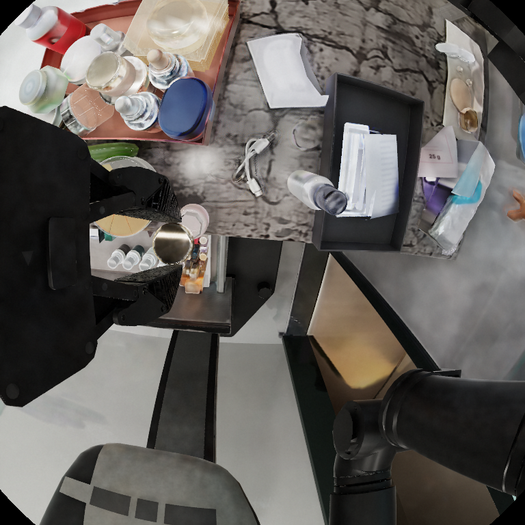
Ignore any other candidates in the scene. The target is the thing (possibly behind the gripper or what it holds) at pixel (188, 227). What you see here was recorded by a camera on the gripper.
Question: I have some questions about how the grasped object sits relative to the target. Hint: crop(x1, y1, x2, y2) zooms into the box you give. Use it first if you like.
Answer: crop(140, 180, 240, 280)
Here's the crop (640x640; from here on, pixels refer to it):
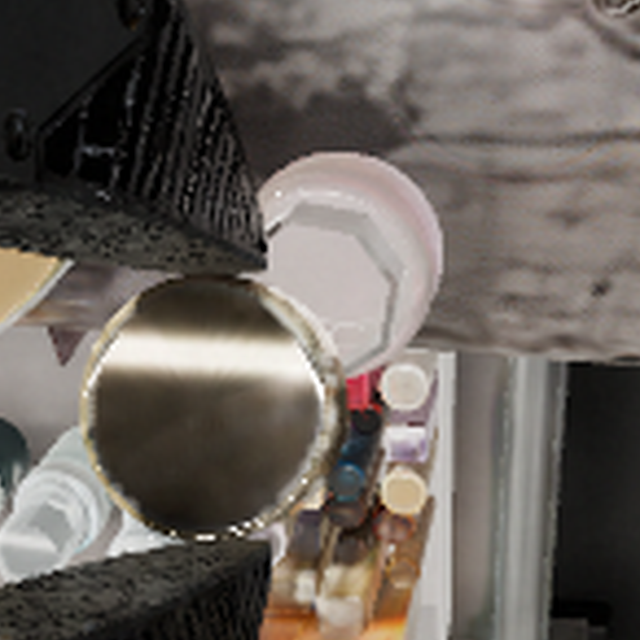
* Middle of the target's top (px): (311, 301)
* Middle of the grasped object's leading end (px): (225, 406)
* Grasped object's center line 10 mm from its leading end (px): (206, 407)
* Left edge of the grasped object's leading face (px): (104, 414)
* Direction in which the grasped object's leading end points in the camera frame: [-0.12, -0.09, 0.99]
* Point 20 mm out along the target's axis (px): (285, 344)
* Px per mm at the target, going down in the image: 6.2
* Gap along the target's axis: 40 mm
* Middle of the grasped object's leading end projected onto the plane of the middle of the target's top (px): (286, 310)
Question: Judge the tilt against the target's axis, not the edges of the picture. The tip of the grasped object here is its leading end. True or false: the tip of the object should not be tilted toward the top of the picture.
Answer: False
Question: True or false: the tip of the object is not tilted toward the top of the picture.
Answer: True
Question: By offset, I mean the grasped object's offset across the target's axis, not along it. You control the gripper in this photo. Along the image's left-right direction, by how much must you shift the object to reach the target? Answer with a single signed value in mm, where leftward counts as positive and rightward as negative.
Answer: -4 mm
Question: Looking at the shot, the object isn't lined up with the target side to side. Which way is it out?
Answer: Left
